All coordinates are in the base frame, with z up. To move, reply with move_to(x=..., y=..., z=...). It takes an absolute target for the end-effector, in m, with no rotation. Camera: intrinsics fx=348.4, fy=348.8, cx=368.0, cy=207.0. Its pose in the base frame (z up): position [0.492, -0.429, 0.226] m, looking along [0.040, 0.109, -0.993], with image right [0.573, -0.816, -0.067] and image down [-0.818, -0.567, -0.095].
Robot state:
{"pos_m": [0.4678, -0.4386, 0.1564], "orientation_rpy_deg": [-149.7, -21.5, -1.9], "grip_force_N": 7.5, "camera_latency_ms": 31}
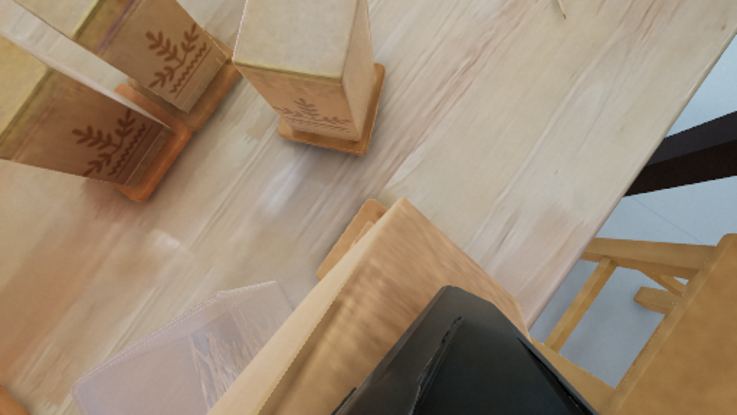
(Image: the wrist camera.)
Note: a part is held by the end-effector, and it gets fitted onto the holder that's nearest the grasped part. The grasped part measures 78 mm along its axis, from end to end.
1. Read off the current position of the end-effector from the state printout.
[0.4678, -0.4386, 0.1564]
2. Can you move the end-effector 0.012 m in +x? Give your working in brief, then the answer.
Now at [0.4678, -0.4386, 0.1564]
Move by [0.0120, 0.0000, 0.0000]
x: 0.4678 + 0.0120 = 0.4798
y: -0.4386 + 0.0000 = -0.4386
z: 0.1564 + 0.0000 = 0.1564
So: move_to(x=0.4798, y=-0.4386, z=0.1564)
